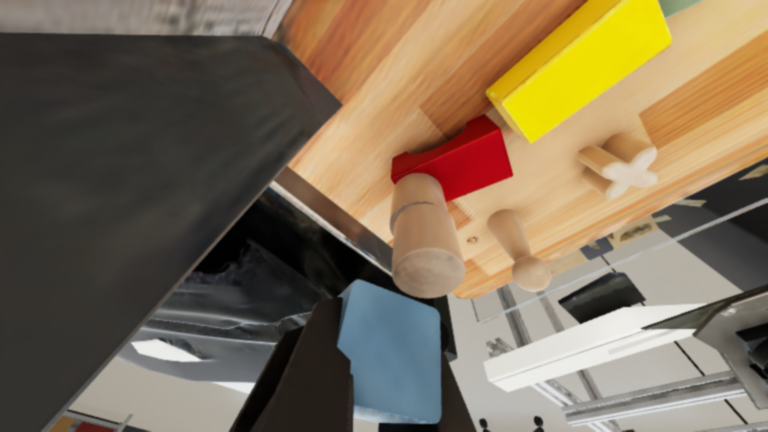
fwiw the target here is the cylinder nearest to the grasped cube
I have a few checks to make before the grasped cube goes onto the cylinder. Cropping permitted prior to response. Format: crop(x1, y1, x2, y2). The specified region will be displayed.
crop(250, 122, 560, 432)
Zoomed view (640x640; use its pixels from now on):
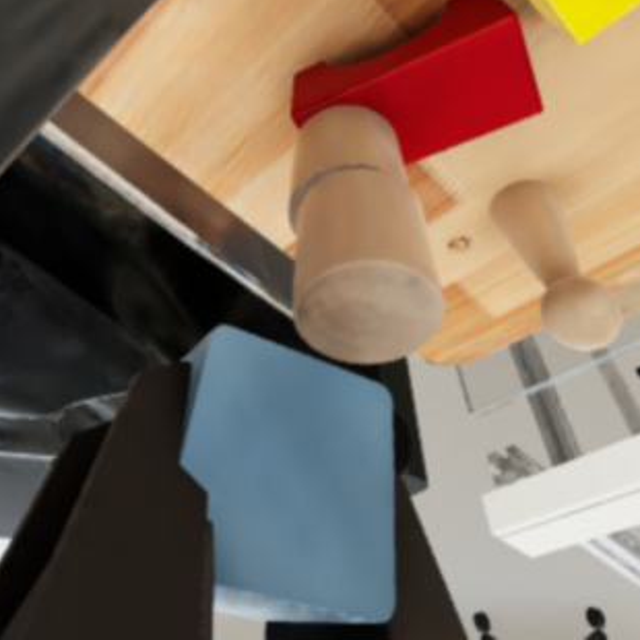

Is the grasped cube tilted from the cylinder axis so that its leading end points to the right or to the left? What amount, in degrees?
right, 5 degrees

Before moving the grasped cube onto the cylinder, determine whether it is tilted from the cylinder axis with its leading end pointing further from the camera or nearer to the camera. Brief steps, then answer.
If it were straight, the grasped cube would be seen about 56° from end-on
It's seen about 68° from end-on
Its back end leans 68 - 56 = 12° further from the camera, so its leading end points nearer to the camera
Final answer: nearer

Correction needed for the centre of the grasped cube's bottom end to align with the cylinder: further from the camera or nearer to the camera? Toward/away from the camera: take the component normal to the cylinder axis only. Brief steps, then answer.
Leading end at (263, 385), cylinder at (367, 319)
Gap along the axis ≈ 15.6 mm
Pushed straight on, it lands at (270, 312)
Its miss has a component of 5.6 px nearer to the camera
Scale that way ≈ 3.62 px/mm
Offset = 5.6 / 3.62 = 1.5 mm
Final answer: further

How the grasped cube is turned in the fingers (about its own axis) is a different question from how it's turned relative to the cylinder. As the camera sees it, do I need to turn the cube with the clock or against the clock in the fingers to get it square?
with

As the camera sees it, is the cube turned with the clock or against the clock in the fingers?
against

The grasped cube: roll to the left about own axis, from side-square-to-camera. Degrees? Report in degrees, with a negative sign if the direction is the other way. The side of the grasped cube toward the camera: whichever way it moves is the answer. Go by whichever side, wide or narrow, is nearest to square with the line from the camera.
-23
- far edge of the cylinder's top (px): (364, 367)
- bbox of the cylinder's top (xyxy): [292, 264, 444, 366]
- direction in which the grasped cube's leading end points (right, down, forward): [0.14, -0.73, 0.67]
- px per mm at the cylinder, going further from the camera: 3.6
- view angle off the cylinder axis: 49 degrees
